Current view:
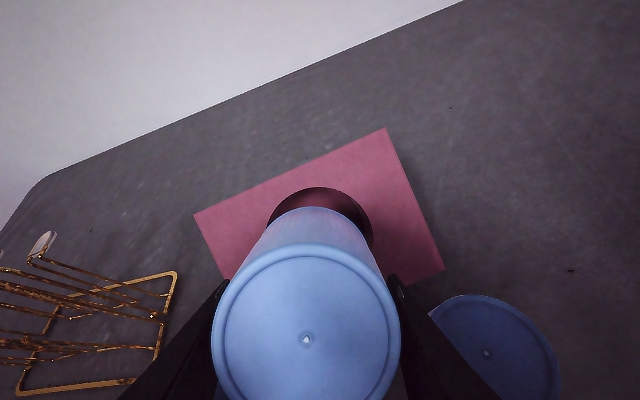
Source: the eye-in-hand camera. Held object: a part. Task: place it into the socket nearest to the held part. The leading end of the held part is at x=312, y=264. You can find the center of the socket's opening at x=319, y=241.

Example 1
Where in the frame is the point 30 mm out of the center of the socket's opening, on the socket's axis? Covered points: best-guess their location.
x=319, y=251
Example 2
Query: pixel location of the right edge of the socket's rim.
x=373, y=241
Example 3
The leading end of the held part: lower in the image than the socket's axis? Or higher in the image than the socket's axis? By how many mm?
12.8 mm lower
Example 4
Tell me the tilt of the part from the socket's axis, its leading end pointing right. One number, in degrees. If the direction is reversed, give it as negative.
0
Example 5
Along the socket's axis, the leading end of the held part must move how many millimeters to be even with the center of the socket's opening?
Can't tell exactly from nearly end-on: about 5 to 26 mm. A side view would help.
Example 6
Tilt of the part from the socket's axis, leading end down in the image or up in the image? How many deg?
6° down
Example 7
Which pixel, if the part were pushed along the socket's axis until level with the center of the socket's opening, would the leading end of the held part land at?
x=313, y=257
